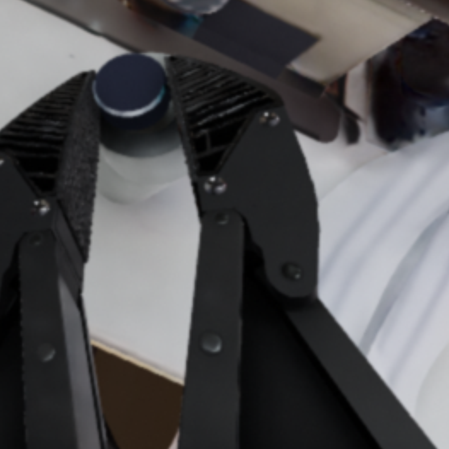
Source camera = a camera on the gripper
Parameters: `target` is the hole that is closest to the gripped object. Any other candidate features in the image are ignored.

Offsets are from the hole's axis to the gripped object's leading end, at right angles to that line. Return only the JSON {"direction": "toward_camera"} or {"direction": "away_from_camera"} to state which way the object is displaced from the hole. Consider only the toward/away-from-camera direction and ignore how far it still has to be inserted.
{"direction": "toward_camera"}

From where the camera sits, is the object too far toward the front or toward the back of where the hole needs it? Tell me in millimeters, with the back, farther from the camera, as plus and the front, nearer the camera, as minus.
-2.1 mm

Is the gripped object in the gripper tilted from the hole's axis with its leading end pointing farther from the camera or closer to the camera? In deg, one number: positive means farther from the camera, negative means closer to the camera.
1
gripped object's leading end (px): (134, 100)
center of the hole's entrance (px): (144, 101)
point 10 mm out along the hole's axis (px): (139, 87)
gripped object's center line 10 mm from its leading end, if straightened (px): (130, 86)
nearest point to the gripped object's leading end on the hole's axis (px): (141, 93)
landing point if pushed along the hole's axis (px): (137, 108)
